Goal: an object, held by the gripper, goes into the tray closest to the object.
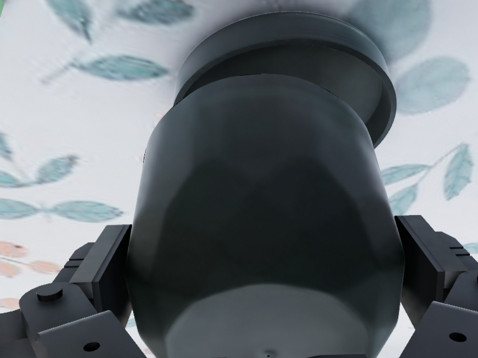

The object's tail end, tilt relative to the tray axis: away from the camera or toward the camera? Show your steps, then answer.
If it were straight, the object would be seen about 57° from end-on
It's seen about 36° from end-on
Its tail end leans 57 - 36 = 21° toward the camera, so its leading end points away from the camera
=> Toward

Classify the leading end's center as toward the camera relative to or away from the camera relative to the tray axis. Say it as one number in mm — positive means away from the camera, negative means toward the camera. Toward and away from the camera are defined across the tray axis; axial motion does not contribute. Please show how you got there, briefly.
Leading end at (259, 181), tray at (283, 124)
Gap along the axis ≈ 31.0 mm
Pushed straight in, it lands at (255, 110)
Its miss has a component of 16.9 px toward the camera
Scale that way ≈ 1.74 px/mm
Offset = 16.9 / 1.74 = 9.7 mm
=> -9.7

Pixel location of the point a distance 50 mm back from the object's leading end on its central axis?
(265, 295)

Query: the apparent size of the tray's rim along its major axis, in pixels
215 px

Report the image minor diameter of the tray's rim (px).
136 px

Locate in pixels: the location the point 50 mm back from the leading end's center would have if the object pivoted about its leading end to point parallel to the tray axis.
(268, 330)

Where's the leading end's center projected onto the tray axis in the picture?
(289, 194)
